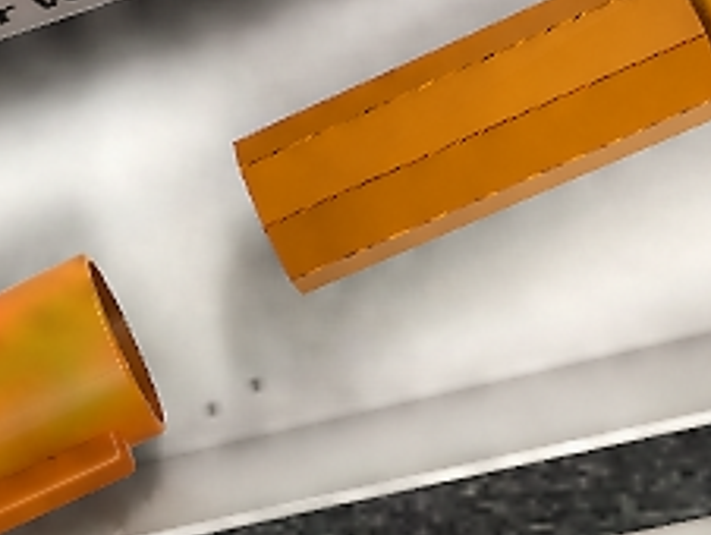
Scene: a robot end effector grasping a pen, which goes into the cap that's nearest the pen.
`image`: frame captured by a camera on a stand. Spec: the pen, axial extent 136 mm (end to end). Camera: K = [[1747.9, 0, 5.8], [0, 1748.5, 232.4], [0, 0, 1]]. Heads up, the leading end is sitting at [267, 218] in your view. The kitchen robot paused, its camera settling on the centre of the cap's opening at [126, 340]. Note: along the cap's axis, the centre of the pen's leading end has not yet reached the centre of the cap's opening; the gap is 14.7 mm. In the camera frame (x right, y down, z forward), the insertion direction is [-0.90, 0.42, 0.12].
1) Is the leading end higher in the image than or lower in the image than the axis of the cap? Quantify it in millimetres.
4 mm higher
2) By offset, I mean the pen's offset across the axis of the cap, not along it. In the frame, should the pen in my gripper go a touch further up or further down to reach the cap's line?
down
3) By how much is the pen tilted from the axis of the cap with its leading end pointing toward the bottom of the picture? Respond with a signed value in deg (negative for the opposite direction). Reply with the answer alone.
-1
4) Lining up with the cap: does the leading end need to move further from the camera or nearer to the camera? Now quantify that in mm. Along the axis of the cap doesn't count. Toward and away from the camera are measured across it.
Can't tell exactly from this view: probably between 8 mm nearer and 5 mm further. A closer look or another angle would help.
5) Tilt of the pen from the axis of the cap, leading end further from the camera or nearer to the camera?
Further
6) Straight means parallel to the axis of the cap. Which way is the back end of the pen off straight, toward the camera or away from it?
Toward the camera, by 6°.
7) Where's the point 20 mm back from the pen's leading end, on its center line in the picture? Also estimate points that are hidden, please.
[499, 116]
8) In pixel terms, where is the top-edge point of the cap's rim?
[88, 258]
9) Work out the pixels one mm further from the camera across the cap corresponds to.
1.1
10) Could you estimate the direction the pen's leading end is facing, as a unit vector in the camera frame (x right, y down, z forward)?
[-0.89, 0.40, 0.23]
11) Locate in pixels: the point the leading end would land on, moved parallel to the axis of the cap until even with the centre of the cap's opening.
[105, 291]
